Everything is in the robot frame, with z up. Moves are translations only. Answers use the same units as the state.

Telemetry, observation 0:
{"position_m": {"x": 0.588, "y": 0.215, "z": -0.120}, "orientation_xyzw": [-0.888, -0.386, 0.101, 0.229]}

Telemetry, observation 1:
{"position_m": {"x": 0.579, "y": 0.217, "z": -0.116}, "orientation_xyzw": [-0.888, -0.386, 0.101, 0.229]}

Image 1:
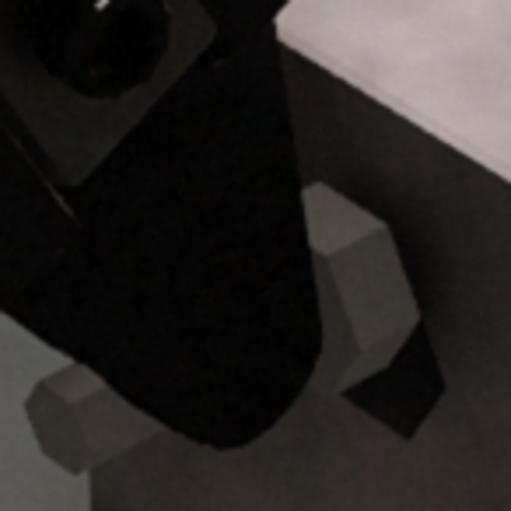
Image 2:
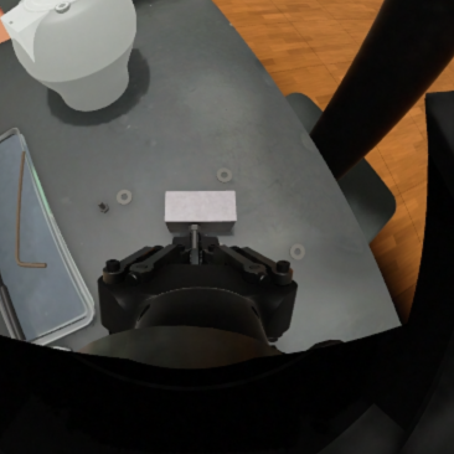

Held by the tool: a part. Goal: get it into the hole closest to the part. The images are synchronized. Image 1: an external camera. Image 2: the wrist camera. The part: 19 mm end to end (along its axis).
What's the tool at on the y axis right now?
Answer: 0.217

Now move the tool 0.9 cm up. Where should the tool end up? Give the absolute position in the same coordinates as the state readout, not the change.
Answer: {"x": 0.579, "y": 0.217, "z": -0.107}
